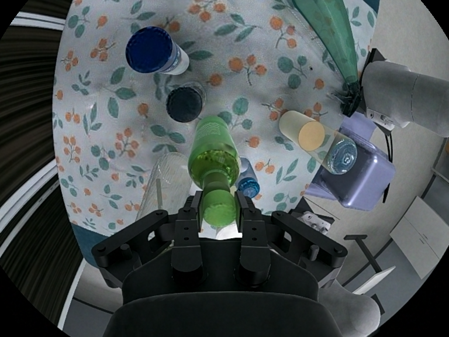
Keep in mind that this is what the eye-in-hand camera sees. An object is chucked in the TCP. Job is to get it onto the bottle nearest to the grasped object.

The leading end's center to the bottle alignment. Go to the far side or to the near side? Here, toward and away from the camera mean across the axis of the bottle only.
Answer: Near side
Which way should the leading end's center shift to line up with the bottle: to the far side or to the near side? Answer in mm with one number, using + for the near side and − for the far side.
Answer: 4.7
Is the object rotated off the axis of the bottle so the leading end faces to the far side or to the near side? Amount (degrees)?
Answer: 1° to the near side
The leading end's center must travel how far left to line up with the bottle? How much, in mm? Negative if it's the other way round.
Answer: 1.5
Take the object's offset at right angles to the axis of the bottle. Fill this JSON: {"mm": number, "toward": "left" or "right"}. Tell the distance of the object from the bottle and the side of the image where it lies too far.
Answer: {"mm": 1.5, "toward": "right"}
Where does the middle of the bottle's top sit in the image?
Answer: x=216, y=193
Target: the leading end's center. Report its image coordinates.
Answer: x=218, y=202
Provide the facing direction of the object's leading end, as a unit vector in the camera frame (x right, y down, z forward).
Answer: [-0.06, -0.50, 0.87]
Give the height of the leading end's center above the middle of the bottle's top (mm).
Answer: 8.0
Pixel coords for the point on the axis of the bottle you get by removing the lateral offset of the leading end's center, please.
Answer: x=216, y=198
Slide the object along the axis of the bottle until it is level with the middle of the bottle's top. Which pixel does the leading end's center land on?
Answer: x=218, y=197
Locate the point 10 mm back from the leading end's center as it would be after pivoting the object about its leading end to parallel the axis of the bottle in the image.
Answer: x=219, y=209
